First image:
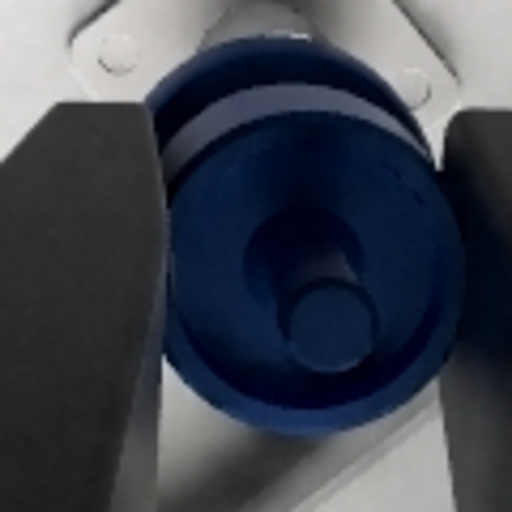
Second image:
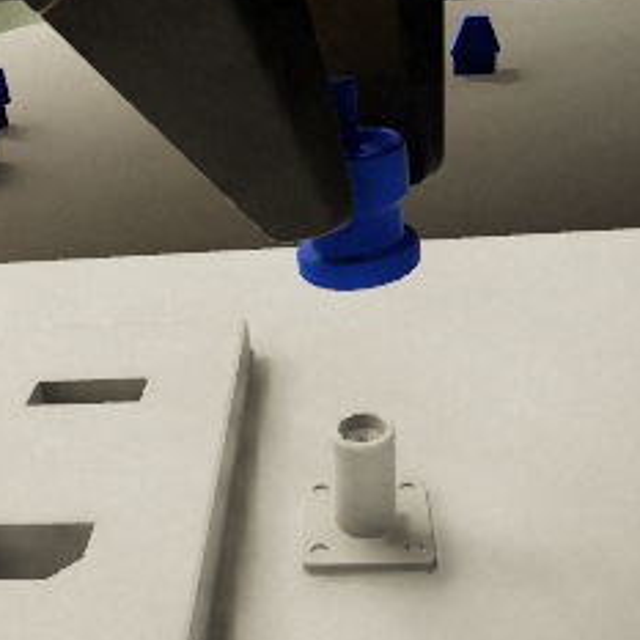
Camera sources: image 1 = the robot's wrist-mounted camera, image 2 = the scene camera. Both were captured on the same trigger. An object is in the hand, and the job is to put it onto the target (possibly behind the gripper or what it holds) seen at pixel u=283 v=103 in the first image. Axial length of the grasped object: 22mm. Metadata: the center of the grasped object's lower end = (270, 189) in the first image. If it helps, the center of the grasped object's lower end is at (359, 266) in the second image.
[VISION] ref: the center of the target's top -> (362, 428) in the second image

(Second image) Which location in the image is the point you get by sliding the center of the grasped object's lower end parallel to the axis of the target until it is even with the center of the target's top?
(365, 416)
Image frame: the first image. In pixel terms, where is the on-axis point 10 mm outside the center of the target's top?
(299, 127)
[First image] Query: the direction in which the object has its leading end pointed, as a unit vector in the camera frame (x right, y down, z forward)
[0.04, -0.11, 0.99]
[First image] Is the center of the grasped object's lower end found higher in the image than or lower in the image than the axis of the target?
Lower
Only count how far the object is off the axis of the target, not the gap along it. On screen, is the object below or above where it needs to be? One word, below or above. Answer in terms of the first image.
below
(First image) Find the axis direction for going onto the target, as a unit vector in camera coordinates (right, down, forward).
[0.06, -0.04, 1.00]
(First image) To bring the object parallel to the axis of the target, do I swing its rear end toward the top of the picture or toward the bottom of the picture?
Up
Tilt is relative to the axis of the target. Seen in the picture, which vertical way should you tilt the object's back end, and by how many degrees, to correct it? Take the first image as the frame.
Up, 4°
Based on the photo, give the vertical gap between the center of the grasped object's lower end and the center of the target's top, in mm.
21.7 mm
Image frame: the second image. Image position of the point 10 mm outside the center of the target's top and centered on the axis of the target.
(359, 361)
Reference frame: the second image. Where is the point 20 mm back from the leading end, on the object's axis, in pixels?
(339, 98)
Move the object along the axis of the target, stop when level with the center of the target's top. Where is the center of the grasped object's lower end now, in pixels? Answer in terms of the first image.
(241, 126)
